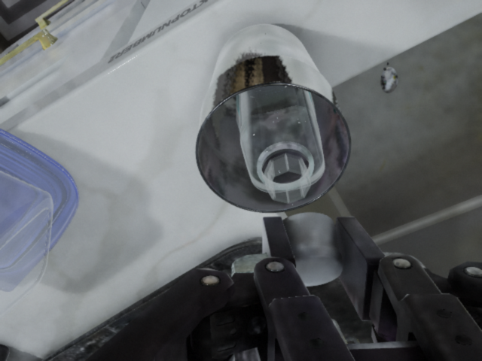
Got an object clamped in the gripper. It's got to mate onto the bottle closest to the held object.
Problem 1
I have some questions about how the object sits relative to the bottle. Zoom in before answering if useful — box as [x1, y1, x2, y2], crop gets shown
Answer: [220, 140, 380, 300]
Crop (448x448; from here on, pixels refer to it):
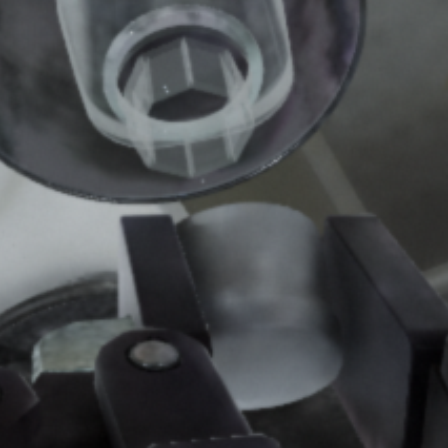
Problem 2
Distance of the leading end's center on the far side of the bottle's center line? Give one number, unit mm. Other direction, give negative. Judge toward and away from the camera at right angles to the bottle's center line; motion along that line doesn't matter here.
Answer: 10.1
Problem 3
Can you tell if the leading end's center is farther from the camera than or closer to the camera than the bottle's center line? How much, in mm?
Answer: farther, 10.1 mm
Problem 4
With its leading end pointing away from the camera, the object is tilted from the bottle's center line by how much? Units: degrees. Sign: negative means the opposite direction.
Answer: -14
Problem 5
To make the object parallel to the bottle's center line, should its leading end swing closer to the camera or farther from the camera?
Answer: farther
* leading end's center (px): [236, 248]
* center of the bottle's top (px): [191, 131]
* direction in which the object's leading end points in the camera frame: [-0.05, -0.78, 0.63]
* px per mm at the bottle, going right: 7.0
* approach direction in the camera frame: [-0.01, -0.61, 0.79]
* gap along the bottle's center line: 14.8 mm
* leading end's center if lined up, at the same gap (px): [202, 199]
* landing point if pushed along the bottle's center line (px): [224, 179]
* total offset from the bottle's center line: 10.6 mm
